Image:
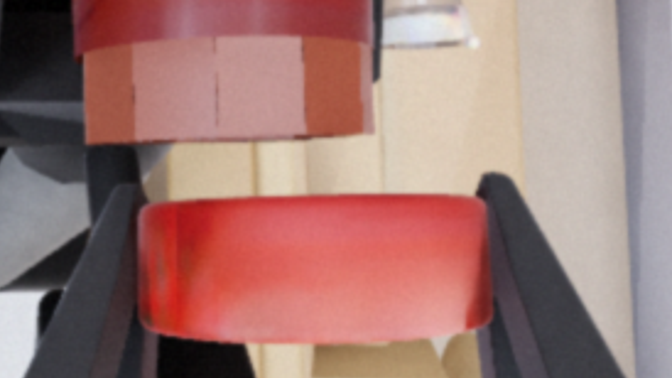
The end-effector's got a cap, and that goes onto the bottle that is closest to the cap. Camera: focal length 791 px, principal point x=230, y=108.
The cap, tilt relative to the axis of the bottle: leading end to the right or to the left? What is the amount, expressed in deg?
right, 0.3°
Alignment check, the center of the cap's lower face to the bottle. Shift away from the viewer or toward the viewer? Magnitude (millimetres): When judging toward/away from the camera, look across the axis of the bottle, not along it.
Unclear from this view: somewhere between 22 mm toward and 7 mm away. A closer look or another angle would help.
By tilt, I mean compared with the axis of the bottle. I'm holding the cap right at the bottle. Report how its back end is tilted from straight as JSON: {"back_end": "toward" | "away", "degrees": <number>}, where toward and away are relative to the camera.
{"back_end": "toward", "degrees": 5.5}
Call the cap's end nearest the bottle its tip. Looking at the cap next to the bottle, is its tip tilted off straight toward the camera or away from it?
Its tip is tilted off away from the camera.
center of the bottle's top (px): x=228, y=140
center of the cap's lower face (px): x=309, y=200
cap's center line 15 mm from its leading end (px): x=312, y=312
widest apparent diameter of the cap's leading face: 346 px
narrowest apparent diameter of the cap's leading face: 12 px
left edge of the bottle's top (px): x=86, y=144
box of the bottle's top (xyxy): [84, 136, 373, 144]
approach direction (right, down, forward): [-0.03, -1.00, 0.05]
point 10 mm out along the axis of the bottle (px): x=230, y=211
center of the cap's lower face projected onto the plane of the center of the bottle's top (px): x=307, y=138
